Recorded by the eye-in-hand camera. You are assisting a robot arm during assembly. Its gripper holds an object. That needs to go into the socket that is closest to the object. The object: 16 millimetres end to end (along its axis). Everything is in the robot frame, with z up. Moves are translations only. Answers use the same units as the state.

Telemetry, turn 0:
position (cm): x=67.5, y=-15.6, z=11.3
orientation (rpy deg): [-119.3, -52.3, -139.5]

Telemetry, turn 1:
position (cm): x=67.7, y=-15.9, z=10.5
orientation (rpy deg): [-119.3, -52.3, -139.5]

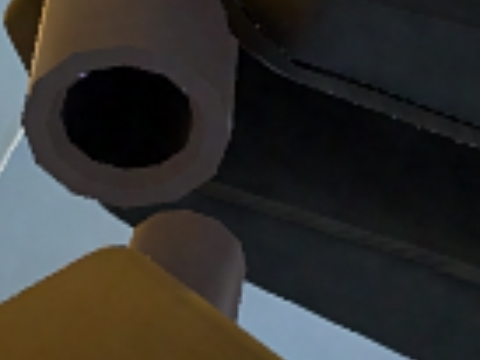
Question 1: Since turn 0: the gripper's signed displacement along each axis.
x=0.2, y=-0.3, z=-0.8
